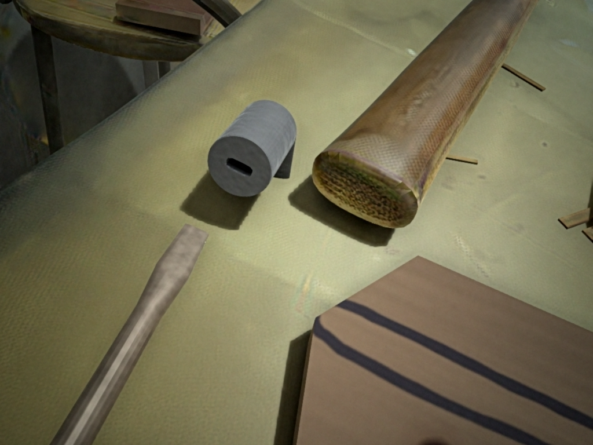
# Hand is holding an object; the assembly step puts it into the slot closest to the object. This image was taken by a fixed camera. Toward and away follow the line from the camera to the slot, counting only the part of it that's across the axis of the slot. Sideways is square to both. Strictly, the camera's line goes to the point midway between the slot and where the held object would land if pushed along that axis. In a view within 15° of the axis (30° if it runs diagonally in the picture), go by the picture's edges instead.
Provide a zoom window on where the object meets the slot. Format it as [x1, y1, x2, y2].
[90, 130, 300, 340]
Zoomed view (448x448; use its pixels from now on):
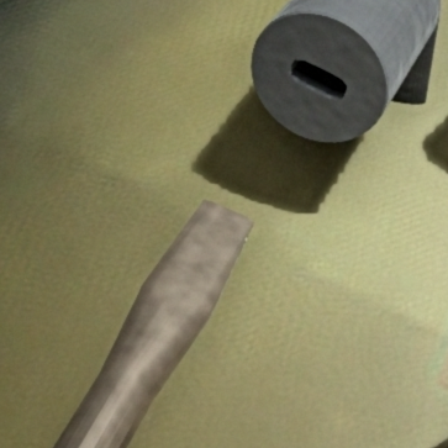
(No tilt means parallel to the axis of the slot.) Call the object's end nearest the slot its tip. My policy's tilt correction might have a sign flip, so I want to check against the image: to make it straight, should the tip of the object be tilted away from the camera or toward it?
The tip should be tilted toward the camera.
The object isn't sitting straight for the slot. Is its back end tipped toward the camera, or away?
Toward
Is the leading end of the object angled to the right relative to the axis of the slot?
no
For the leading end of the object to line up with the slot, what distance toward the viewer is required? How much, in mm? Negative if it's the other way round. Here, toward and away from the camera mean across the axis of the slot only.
2.6
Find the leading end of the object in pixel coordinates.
(227, 213)
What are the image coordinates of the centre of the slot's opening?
(318, 80)
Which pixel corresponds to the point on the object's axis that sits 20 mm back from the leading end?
(169, 313)
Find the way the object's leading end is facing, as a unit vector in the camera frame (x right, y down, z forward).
[0.17, -0.53, 0.83]
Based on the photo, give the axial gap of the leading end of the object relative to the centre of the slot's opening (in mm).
32.0 mm
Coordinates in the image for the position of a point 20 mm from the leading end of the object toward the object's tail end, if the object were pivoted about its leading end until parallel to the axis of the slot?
(155, 311)
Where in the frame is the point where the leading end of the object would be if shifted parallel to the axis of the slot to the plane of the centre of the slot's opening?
(314, 95)
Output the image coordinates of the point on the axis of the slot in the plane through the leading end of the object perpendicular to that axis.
(231, 196)
